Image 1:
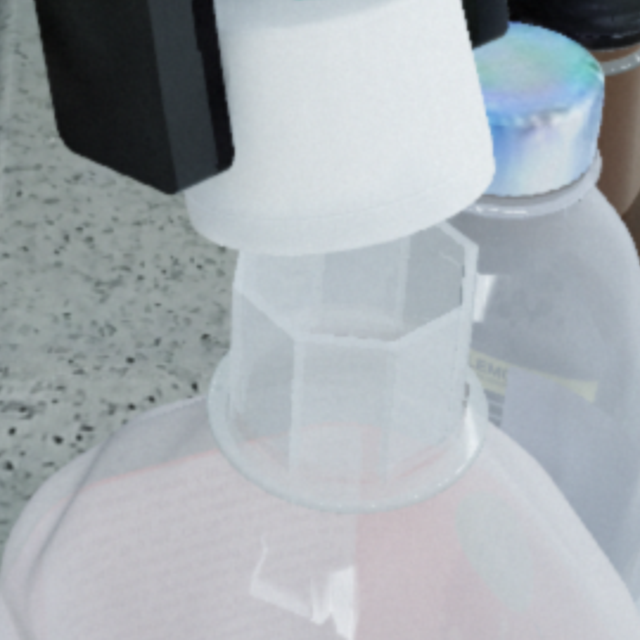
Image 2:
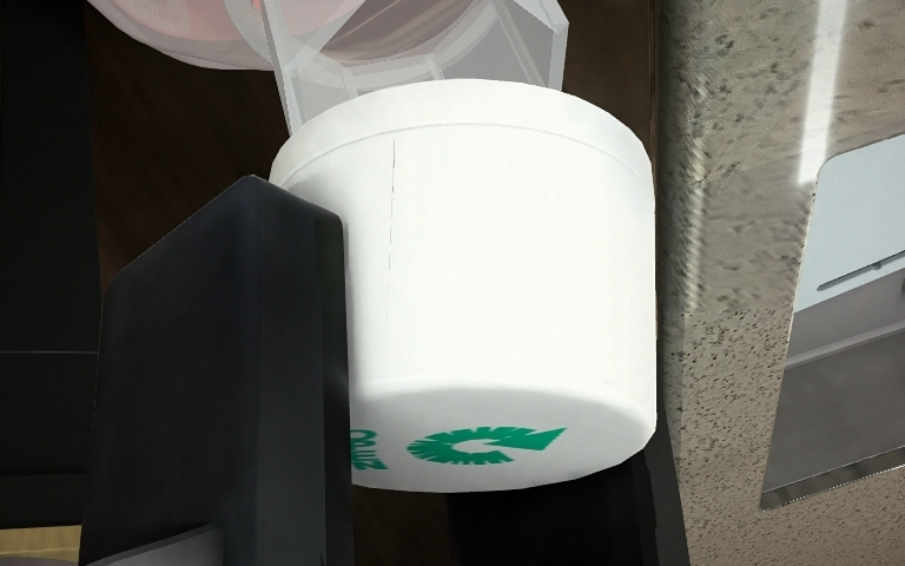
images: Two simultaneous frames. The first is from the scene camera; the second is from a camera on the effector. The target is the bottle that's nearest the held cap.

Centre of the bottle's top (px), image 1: (357, 266)
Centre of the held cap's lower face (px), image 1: (341, 189)
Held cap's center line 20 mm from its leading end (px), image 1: (307, 11)
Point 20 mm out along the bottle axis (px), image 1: (368, 118)
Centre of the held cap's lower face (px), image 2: (459, 190)
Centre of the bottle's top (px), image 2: (430, 93)
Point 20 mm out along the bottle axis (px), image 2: (491, 253)
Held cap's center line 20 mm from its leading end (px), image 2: (464, 409)
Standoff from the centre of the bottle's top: 10.4 mm
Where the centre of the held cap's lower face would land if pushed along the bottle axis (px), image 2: (430, 112)
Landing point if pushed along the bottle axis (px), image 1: (336, 263)
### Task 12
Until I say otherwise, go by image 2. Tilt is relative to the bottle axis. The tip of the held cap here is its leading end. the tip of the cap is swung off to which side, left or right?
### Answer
right
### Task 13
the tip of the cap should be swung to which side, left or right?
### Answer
left
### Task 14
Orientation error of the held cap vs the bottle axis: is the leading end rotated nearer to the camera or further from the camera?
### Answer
Nearer
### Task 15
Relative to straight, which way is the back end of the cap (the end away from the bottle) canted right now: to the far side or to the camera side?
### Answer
Far side
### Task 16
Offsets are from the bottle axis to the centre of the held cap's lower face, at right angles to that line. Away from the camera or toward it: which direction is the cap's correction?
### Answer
Toward the camera.
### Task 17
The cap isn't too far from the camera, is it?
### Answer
Yes, it is.
